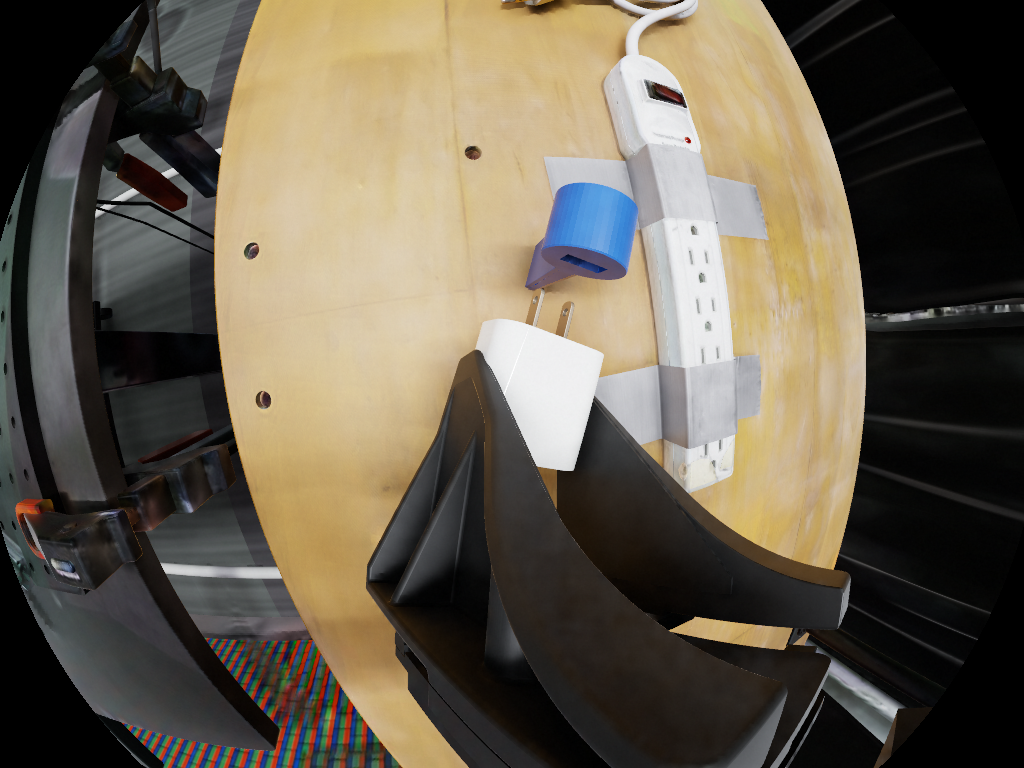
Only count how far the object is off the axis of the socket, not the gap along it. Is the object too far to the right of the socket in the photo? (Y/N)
N
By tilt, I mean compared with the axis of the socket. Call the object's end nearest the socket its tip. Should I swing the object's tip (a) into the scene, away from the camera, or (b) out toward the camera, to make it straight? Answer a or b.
b
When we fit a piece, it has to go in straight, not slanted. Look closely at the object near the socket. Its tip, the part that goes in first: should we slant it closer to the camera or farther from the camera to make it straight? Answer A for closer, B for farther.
A
